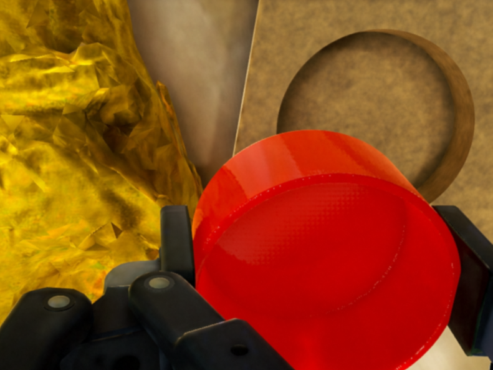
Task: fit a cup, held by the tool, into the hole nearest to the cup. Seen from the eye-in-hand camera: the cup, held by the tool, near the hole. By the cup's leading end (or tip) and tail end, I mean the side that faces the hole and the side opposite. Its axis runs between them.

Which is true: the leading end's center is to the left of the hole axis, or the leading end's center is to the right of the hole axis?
Left
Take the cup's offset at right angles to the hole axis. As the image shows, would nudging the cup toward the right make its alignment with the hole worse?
No
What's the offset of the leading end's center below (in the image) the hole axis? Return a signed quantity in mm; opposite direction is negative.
+23.8
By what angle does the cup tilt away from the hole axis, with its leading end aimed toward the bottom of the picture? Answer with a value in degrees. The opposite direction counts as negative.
-13
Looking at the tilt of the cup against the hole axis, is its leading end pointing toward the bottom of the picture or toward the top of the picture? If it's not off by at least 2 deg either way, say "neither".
Up
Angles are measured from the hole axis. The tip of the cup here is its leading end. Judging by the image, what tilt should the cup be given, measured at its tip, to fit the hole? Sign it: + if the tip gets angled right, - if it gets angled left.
4°
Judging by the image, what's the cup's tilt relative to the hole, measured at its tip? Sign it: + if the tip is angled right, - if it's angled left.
-4°
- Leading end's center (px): [300, 231]
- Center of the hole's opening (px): [373, 130]
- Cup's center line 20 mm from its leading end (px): [313, 269]
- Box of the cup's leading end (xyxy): [193, 128, 410, 318]
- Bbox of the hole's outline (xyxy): [276, 29, 474, 223]
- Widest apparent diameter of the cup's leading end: 220 px
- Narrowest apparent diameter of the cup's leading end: 187 px
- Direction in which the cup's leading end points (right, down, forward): [0.01, -0.48, 0.88]
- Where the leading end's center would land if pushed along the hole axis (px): [289, 201]
